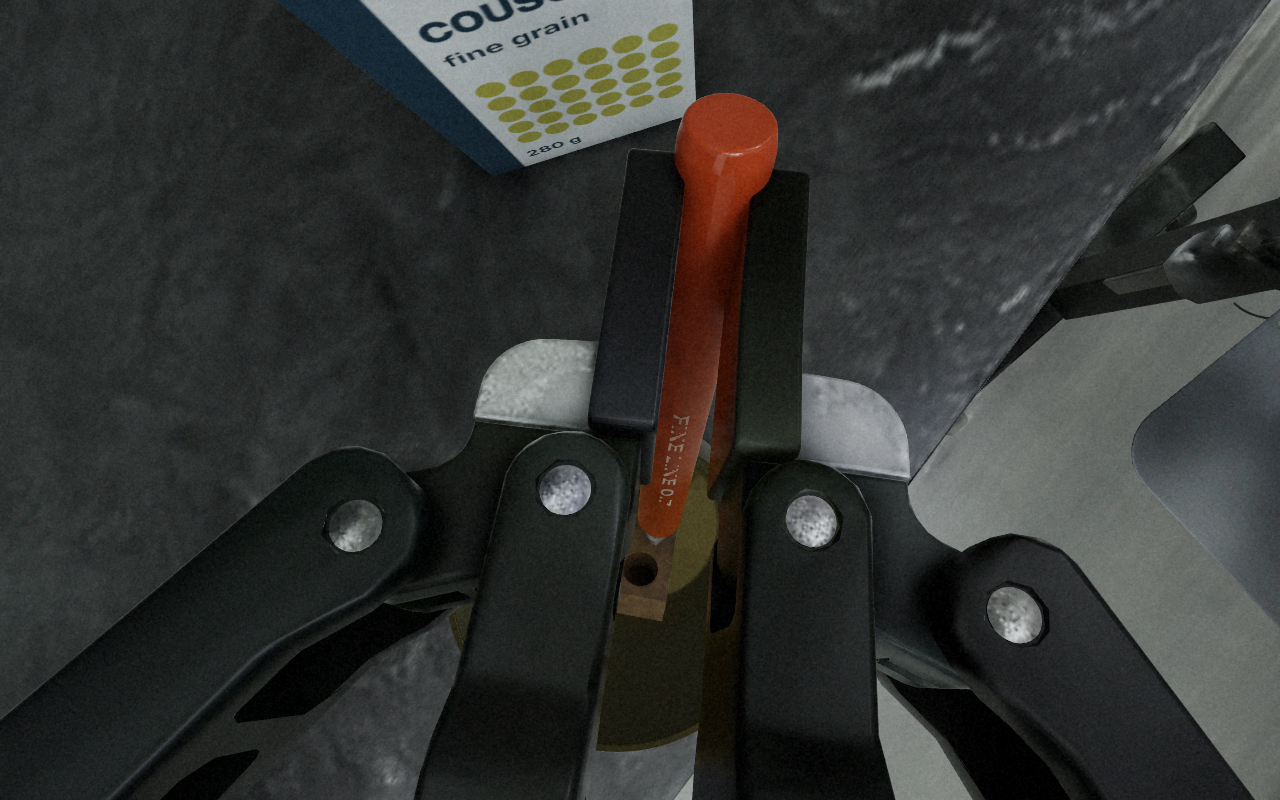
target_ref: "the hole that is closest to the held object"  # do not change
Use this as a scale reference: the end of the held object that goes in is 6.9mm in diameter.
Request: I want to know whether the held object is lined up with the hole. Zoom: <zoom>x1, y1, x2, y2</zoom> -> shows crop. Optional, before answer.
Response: <zoom>560, 480, 730, 650</zoom>
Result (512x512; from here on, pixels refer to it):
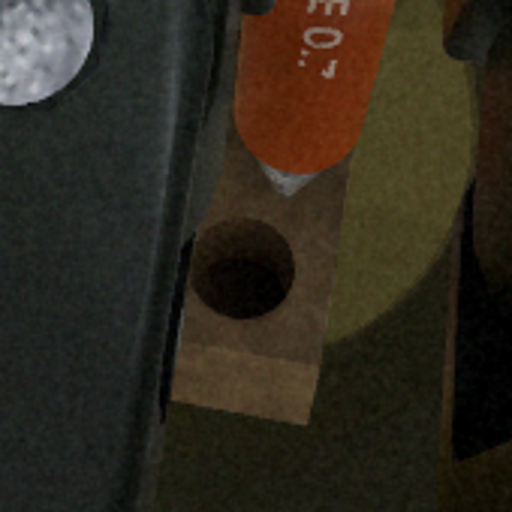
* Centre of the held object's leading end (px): (284, 191)
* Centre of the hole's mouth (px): (241, 267)
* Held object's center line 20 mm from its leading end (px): (296, 121)
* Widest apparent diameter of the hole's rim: 106 px
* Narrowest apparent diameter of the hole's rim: 101 px
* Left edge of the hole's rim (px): (189, 259)
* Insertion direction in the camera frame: [-0.05, 0.58, 0.81]
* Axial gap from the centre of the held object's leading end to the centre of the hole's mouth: 27.1 mm
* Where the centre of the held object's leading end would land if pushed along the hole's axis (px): (268, 289)
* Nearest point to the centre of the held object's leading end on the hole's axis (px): (254, 167)
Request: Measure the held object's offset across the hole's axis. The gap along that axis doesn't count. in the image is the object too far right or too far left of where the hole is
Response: too far right
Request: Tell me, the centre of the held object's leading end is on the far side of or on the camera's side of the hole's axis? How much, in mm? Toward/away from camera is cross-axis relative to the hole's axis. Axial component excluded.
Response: 2.2 mm to the camera's side
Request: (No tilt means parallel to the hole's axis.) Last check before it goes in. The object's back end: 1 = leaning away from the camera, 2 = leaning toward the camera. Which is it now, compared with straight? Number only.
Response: 2
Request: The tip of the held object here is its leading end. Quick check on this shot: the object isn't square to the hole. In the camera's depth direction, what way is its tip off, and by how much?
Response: Away from the camera, 5.0°
